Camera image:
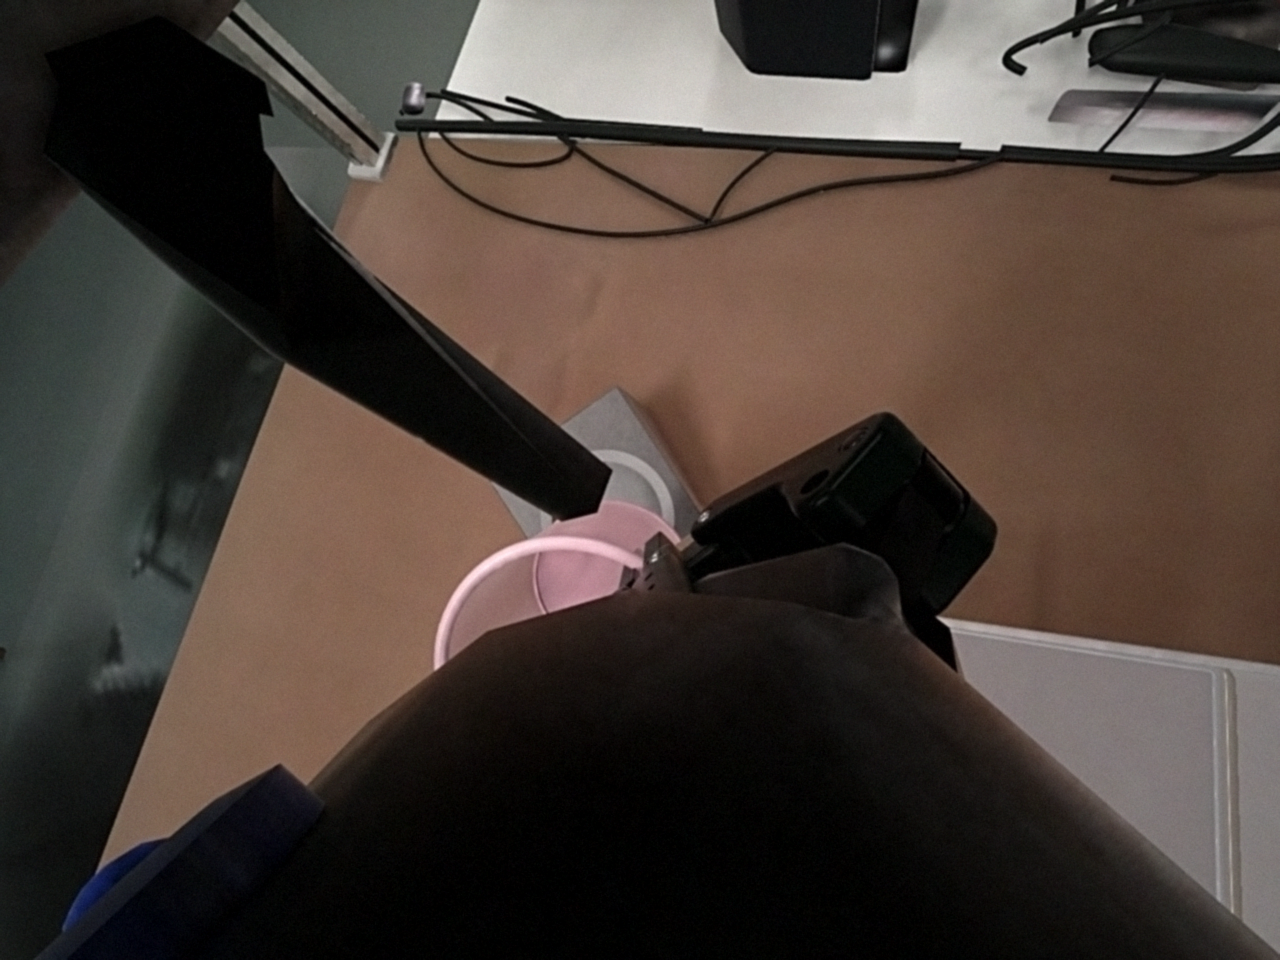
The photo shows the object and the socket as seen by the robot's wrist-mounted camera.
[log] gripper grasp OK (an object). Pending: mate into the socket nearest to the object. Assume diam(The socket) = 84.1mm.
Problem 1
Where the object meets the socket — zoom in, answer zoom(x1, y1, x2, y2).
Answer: zoom(510, 450, 790, 730)
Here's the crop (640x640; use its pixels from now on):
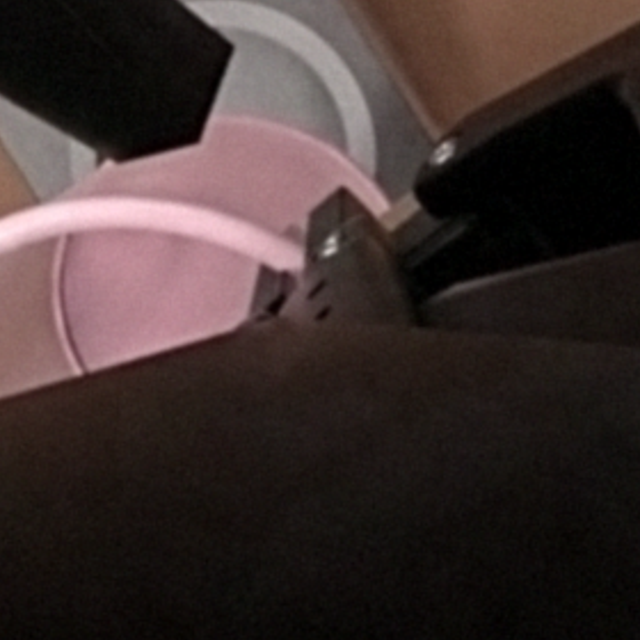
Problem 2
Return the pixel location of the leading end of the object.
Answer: [234, 291]
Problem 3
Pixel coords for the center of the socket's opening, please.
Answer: [219, 155]
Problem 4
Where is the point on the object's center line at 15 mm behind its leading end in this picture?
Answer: [224, 314]
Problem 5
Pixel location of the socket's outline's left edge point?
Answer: [94, 152]
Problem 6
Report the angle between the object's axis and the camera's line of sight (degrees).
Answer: 21
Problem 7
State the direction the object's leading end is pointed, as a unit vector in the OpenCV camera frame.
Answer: [0.09, -0.13, 0.99]
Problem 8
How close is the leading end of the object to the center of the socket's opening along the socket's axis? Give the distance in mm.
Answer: Hard to tell when looking along the axis: roughly 91 to 128 mm. A side view would settle it.
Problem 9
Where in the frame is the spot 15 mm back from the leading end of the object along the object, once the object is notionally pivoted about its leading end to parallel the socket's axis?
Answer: [221, 310]
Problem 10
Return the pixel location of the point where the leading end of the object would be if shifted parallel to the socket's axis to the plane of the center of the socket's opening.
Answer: [297, 199]
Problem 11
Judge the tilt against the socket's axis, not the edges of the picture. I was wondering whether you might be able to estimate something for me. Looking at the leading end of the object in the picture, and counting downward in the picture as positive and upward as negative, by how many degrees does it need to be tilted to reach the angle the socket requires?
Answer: +3°
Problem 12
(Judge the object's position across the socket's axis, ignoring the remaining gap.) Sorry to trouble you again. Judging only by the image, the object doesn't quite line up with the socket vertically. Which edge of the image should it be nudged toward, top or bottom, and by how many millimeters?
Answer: Top, 13.9 mm
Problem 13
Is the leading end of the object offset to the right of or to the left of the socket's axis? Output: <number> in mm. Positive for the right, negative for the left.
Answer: 25.5
